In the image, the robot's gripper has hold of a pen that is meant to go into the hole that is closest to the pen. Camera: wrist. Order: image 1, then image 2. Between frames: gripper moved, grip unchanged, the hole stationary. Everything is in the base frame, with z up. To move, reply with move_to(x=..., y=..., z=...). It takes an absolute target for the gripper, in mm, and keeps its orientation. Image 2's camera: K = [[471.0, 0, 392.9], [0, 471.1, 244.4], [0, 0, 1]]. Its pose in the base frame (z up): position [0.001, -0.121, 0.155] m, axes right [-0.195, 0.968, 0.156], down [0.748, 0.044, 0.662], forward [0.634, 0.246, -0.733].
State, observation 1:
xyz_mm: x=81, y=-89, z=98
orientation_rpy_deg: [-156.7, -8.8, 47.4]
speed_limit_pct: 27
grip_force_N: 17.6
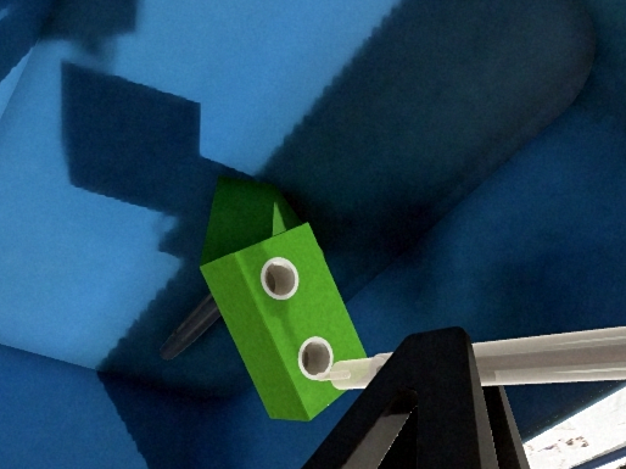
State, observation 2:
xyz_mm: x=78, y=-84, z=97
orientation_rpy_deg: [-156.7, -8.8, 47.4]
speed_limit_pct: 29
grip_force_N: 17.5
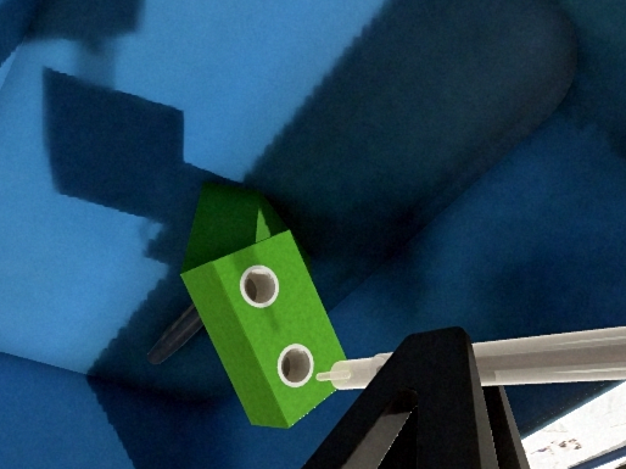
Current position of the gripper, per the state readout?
x=78, y=-84, z=97
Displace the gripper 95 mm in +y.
move_to(x=78, y=11, z=97)
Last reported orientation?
[-156.7, -8.8, 47.4]
